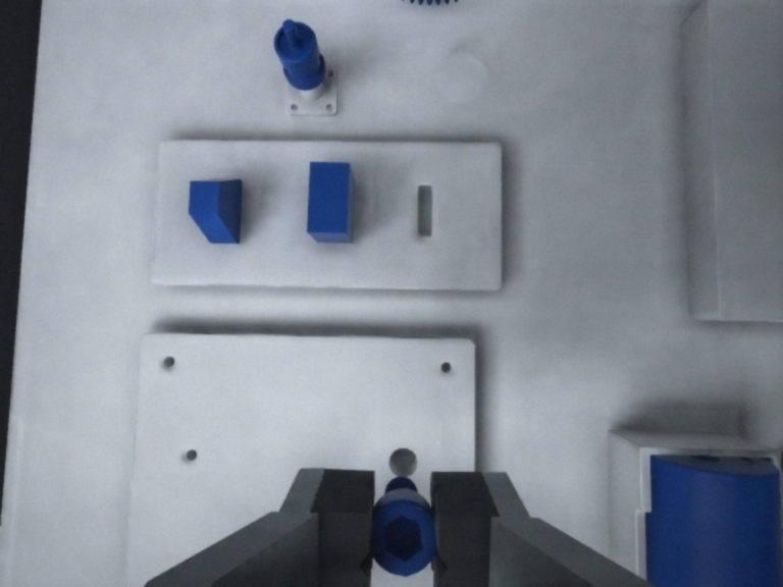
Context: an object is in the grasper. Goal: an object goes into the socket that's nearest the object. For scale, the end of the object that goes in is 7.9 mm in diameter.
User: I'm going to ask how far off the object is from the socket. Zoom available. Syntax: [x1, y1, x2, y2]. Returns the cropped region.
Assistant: [280, 357, 510, 587]
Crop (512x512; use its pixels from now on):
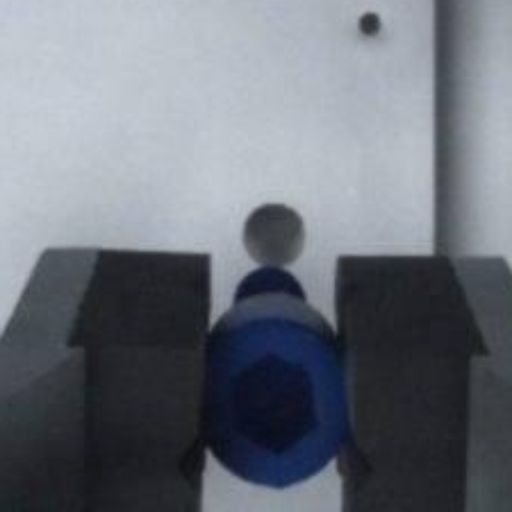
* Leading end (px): (269, 304)
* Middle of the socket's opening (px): (274, 235)
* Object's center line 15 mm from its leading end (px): (271, 349)
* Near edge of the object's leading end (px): (269, 264)
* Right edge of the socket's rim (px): (305, 235)
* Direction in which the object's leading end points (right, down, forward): [0.01, 0.19, 0.98]
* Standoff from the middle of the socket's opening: 32.8 mm
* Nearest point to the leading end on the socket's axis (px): (276, 337)
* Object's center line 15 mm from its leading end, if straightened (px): (269, 371)
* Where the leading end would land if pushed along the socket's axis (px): (269, 210)

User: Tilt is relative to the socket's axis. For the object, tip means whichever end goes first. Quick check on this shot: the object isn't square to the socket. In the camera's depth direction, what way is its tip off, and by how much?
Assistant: Away from the camera, 7°

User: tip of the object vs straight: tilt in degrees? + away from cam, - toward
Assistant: +7°

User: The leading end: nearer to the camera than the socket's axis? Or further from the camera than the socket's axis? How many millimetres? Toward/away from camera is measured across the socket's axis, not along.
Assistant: 3.5 mm nearer

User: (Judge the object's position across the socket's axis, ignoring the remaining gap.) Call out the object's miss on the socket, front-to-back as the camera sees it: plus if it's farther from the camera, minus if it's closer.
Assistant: -3.5 mm
